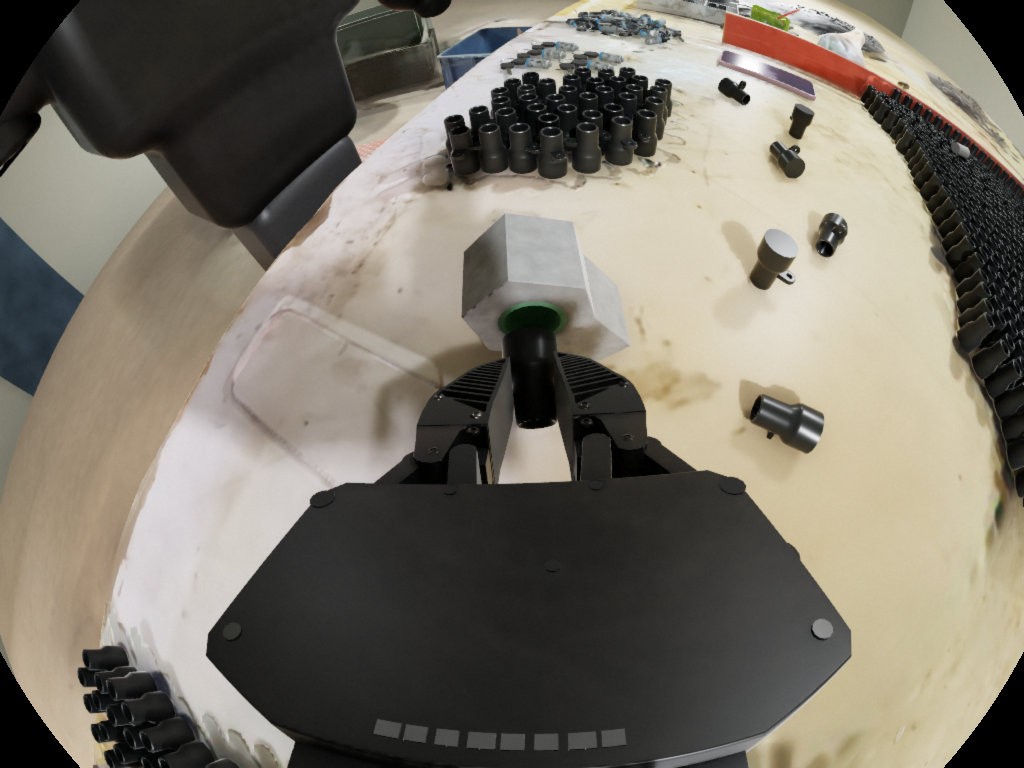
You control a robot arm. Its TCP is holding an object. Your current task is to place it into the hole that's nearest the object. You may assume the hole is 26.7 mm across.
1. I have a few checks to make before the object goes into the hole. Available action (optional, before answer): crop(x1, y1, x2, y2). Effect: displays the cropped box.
crop(460, 290, 630, 460)
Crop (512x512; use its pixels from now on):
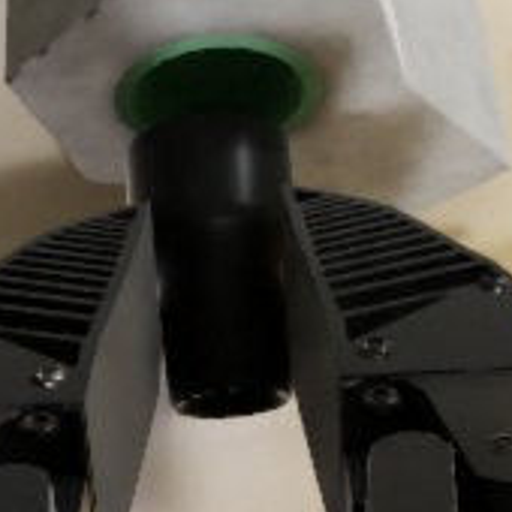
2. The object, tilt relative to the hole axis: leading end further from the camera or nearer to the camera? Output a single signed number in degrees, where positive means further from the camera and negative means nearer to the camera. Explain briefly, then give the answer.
If it were straight, the object would be seen about 59° from end-on
It's seen about 64° from end-on
Its back end leans 64 - 59 = 5° further from the camera, so its leading end points nearer to the camera
Final answer: -5
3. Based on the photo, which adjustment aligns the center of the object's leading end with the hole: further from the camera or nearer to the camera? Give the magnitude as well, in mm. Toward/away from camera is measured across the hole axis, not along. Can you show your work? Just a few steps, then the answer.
Leading end at [207, 151], hole at [218, 97]
Gap along the axis ≈ 6.3 mm
Pushed straight in, it lands at [205, 118]
Its miss has a component of 20.1 px further from the camera
Scale that way ≈ 3.43 px/mm
Offset = 20.1 / 3.43 = 5.9 mm
Final answer: Nearer, 5.9 mm
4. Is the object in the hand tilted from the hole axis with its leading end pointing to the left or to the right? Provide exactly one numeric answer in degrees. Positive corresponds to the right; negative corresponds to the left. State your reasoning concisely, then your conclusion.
Leading end at [207, 151]
30 mm back along its center line: [225, 332]
If it were straight, that would be at [219, 326]
The difference has a component of 5.2 px to the right
At about 6.73 px/mm, that's 5.2 / 6.73 = 0.8 mm
Its back end leans asin(0.8 / 30) = 2° that way, so its leading end points to the left
Final answer: -2
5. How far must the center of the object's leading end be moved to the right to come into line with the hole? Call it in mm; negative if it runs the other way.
2.3
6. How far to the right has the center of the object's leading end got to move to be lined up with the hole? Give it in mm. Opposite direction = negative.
2.3
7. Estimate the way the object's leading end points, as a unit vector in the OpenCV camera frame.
[-0.07, -0.94, 0.34]
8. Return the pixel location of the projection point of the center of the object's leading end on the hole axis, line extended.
[221, 131]
